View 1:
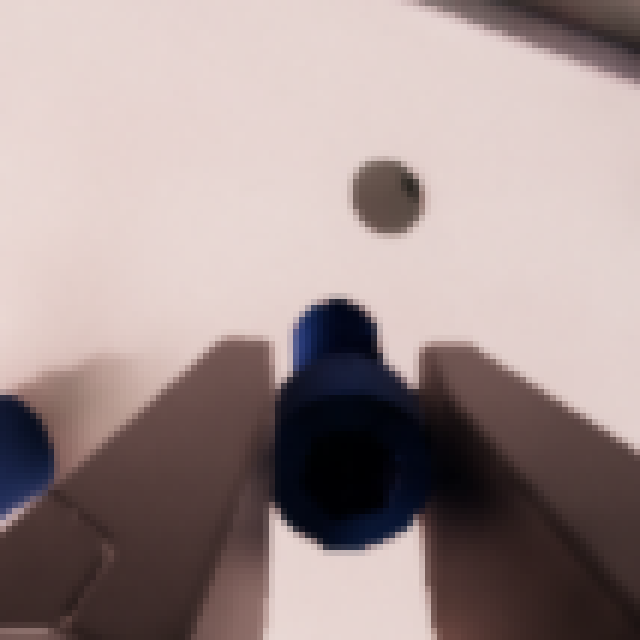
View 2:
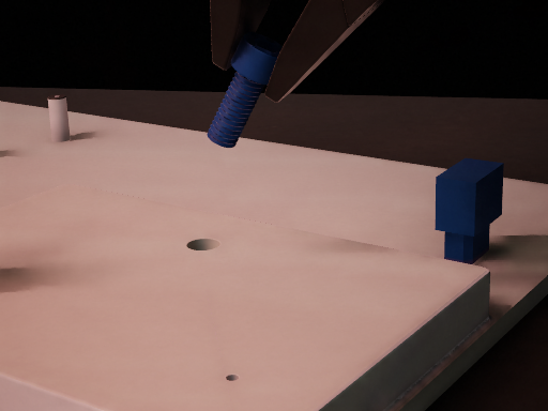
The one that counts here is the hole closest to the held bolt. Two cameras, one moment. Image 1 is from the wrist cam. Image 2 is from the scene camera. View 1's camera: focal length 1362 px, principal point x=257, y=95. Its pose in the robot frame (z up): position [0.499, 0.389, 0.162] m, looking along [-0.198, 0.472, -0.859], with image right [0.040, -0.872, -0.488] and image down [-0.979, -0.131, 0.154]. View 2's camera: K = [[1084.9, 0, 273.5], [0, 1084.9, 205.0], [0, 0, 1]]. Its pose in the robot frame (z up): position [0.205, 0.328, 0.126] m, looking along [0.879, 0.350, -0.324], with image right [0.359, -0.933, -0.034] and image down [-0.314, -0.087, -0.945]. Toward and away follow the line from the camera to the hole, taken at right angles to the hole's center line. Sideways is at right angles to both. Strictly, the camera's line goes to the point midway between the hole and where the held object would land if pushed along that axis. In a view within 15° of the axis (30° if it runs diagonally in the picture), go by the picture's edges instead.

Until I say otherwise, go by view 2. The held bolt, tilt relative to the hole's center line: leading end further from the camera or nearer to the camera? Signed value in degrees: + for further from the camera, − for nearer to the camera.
12
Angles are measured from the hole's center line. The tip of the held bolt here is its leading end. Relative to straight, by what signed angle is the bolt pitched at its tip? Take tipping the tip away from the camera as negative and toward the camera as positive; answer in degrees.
-12°
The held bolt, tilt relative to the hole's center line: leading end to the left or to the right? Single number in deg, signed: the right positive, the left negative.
-26
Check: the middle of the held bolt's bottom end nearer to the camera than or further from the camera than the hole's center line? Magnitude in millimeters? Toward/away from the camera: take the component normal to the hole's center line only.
nearer, 8 mm
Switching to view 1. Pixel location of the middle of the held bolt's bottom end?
x=335, y=337
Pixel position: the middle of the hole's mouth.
x=386, y=197
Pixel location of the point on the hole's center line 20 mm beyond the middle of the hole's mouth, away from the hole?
x=307, y=239
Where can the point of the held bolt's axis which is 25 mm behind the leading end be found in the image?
x=347, y=453
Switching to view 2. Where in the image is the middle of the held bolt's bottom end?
x=221, y=139
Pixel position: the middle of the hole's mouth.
x=203, y=244
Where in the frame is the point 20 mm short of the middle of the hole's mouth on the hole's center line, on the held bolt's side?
x=199, y=174
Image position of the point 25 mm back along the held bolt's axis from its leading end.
x=260, y=56
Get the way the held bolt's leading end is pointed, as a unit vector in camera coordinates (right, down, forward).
[-0.42, 0.80, 0.43]
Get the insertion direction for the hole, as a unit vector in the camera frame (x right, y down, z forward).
[0.03, 0.95, 0.32]
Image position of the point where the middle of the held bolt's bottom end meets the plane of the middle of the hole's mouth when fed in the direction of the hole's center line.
x=226, y=253
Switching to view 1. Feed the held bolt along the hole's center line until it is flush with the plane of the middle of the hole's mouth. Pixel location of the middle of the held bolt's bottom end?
x=457, y=252
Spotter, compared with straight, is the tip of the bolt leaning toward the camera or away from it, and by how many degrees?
Away from the camera, 23°
